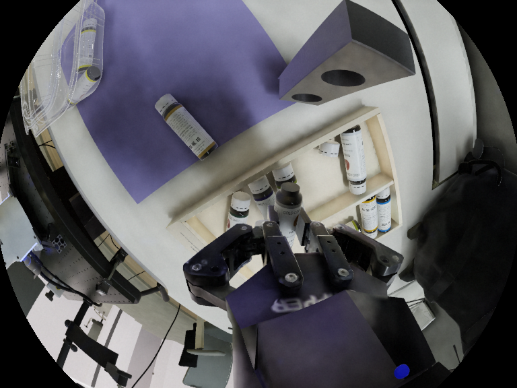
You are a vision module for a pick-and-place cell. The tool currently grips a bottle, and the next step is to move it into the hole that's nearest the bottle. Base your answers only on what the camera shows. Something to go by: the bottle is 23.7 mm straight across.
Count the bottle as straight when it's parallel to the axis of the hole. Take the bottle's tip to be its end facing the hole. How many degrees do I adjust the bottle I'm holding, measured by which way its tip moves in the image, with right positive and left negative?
-2.7°

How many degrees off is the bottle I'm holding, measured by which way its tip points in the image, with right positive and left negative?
2.7°

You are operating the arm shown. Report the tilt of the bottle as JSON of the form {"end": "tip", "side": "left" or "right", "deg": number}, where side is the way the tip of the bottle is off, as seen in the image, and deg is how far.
{"end": "tip", "side": "right", "deg": 2.7}

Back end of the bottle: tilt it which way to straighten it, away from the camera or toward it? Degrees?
Toward the camera, 16.4°

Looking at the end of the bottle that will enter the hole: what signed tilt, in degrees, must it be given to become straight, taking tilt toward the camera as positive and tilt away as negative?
-16.4°

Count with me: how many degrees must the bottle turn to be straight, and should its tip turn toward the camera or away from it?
16.4 degrees, away from the camera.

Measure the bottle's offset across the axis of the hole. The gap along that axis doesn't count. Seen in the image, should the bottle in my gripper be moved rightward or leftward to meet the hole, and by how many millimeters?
Rightward, 8.6 mm
